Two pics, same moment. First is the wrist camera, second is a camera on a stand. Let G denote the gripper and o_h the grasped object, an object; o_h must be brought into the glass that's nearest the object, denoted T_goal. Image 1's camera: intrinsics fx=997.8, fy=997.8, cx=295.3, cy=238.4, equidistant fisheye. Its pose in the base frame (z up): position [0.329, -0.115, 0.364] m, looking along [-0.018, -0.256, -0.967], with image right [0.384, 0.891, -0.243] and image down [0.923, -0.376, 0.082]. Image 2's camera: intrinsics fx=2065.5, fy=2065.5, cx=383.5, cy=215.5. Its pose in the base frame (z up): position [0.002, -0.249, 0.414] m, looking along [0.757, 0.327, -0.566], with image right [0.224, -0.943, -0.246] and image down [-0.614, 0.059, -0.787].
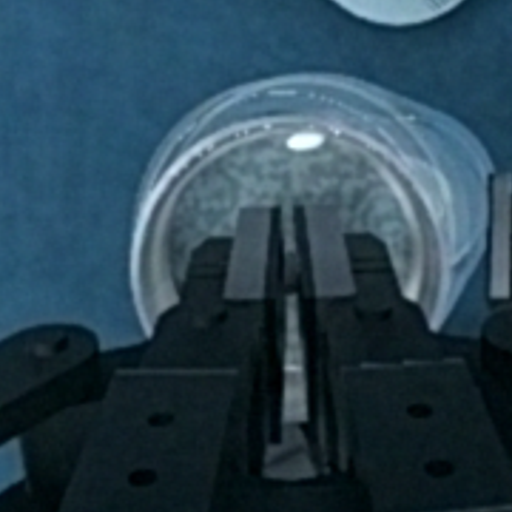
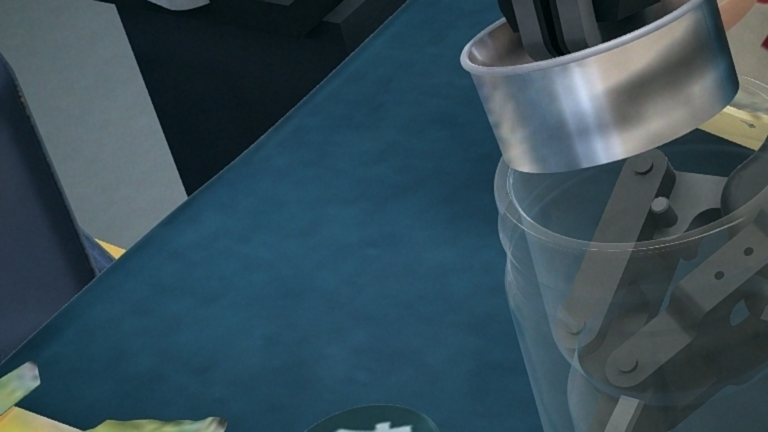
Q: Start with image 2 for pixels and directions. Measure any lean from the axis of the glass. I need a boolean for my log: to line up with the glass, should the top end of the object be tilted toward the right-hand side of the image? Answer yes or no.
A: yes

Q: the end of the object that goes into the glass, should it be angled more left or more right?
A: left

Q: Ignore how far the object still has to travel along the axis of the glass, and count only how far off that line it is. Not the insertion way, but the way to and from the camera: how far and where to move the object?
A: 1.6 mm closer to the camera

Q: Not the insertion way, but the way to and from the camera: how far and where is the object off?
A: 1.6 mm too far from the camera

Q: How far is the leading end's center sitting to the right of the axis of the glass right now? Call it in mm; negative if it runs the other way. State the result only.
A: -3.5

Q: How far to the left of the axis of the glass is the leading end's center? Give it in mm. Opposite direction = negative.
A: 3.5

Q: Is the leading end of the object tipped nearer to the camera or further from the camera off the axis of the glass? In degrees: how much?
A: 16° nearer
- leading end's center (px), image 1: (289, 241)
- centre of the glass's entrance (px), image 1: (281, 242)
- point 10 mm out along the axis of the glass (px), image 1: (267, 247)
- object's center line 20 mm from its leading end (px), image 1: (290, 272)
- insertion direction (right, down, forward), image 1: [0.24, -0.08, 0.97]
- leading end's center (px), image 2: (620, 119)
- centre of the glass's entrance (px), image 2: (646, 155)
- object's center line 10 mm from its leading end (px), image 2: (604, 72)
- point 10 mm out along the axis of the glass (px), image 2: (637, 113)
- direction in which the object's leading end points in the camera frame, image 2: [0.34, 0.89, 0.30]
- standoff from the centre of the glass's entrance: 8.4 mm
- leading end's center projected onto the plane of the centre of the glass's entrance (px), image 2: (628, 154)
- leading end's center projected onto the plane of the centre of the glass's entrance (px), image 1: (300, 238)

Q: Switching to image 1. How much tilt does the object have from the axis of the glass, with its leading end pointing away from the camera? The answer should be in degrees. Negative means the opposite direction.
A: 11

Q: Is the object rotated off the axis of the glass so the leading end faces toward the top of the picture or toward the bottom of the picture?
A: up

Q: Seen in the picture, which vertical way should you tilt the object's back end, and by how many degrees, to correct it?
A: Up, 13°
